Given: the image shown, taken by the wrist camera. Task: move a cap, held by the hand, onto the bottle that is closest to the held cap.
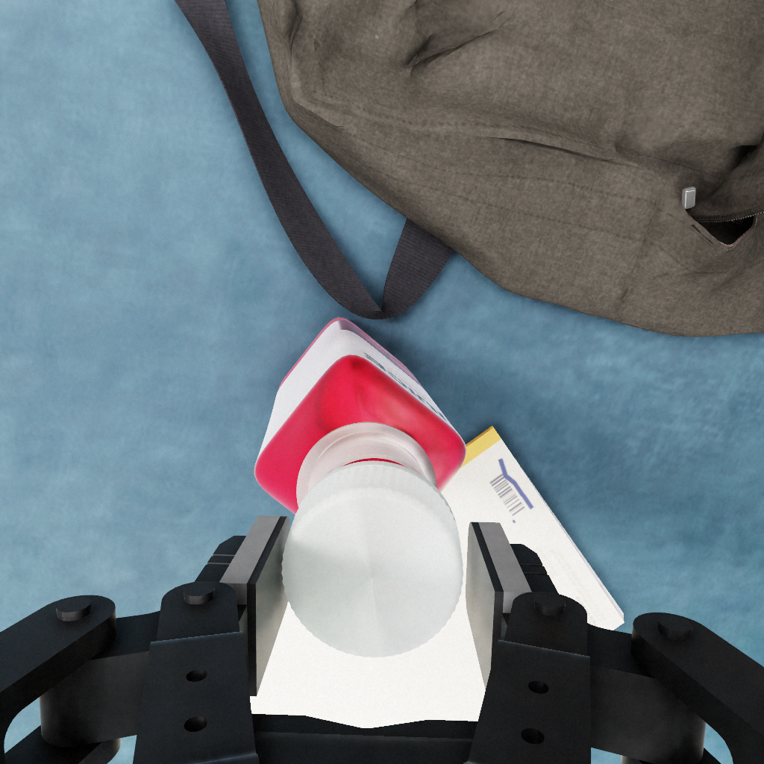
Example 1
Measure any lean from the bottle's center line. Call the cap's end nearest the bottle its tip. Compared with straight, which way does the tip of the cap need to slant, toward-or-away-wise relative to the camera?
Toward the camera
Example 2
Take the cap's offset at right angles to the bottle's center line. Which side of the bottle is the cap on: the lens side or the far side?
the far side
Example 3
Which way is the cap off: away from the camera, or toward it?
away
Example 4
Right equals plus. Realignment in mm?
0.6 mm
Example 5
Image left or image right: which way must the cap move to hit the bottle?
Image right
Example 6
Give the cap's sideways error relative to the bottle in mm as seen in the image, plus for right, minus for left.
-0.6 mm
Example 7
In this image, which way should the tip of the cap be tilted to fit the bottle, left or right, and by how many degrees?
Left, 7 degrees
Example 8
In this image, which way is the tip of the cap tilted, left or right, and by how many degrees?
Right, 7 degrees
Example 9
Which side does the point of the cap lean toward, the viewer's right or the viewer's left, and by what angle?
The viewer's right, 7°
